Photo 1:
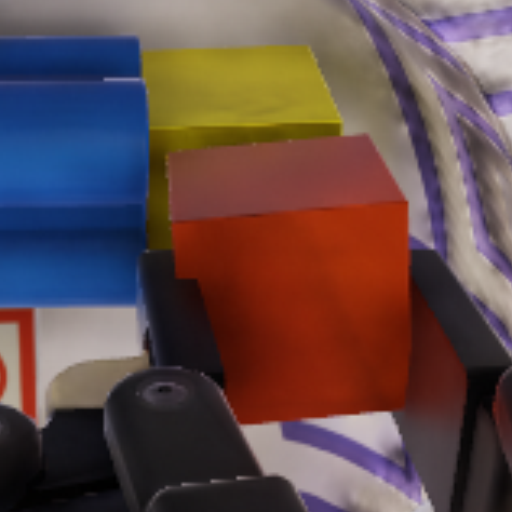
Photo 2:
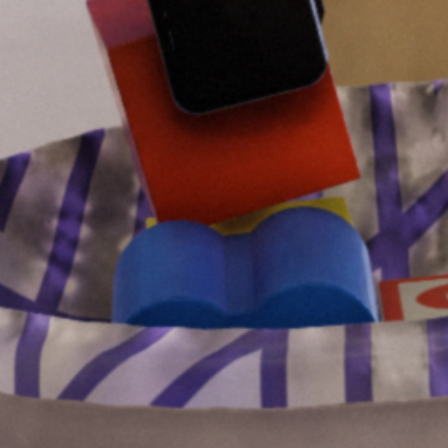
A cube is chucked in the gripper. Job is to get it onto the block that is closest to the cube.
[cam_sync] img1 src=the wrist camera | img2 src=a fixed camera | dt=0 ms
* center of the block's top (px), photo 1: (242, 212)
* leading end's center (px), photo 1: (275, 236)
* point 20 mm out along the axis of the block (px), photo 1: (260, 287)
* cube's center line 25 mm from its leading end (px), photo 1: (293, 308)
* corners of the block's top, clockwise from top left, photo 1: (142, 128), (345, 120), (333, 290), (146, 299)
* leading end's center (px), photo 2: (248, 181)
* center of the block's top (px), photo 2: (250, 230)
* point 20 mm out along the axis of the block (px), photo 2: (236, 93)
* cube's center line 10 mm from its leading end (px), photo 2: (229, 116)
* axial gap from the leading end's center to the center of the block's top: 6.2 mm
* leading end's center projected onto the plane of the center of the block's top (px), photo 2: (253, 223)
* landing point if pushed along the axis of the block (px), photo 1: (269, 215)
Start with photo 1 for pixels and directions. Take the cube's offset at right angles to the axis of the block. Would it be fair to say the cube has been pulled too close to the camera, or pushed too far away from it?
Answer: pushed
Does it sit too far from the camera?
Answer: Yes.
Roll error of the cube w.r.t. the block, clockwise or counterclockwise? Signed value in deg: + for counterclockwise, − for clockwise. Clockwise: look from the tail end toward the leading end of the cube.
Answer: 4
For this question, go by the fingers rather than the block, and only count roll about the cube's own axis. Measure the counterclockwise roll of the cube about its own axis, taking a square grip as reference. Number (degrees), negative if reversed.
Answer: 7
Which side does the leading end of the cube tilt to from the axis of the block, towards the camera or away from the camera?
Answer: away
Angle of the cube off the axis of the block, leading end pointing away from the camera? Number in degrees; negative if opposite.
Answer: 10
